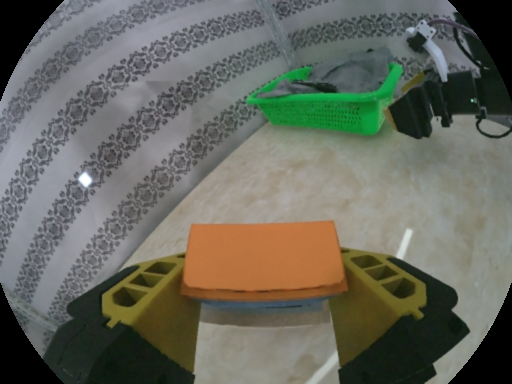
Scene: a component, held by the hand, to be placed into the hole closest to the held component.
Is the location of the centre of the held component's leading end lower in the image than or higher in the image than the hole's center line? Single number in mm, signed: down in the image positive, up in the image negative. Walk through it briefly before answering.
Leading end at (263, 282), hole at (258, 281)
Gap along the axis ≈ 7.9 mm
Pushed straight in, it lands at (263, 284)
Its miss has a component of 3.5 px down in the image
Scale that way ≈ 1.44 px/mm
Offset = 3.5 / 1.44 = 2.4 mm
Answer: 2.4

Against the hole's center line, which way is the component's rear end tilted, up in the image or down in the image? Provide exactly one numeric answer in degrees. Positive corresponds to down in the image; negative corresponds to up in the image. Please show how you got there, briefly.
Leading end at (263, 282)
50 mm back along its center line: (263, 257)
If it were straight, that would be at (263, 258)
The difference has a component of 1.1 px up in the image
At about 2.49 px/mm, that's 1.1 / 2.49 = 0.4 mm
Its rear end leans asin(0.4 / 50) = 0° that way
Answer: 0

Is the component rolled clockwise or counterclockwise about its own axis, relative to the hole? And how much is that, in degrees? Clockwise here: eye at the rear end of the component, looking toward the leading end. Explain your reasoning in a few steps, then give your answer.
Across its leading end, its midline runs from (212, 281) to (314, 279)
Matched to the hole, that would run from (213, 279) to (314, 280)
So it's rolled about 2° counterclockwise
Answer: counterclockwise, 2°

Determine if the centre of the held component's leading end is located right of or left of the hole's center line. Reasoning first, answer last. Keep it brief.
Leading end at (263, 282), hole at (258, 281)
Gap along the axis ≈ 7.9 mm
Pushed straight in, it lands at (263, 284)
Its miss has a component of 4.8 px right
Scale that way ≈ 1.52 px/mm
Offset = 4.8 / 1.52 = 3.2 mm
Answer: right

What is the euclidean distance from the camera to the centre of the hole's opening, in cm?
12.8 cm

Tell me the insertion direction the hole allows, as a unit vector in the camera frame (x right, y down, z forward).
[0.04, 0.62, 0.78]

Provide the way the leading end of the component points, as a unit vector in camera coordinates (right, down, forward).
[0.04, 0.63, 0.78]

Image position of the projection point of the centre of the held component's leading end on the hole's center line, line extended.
(258, 278)
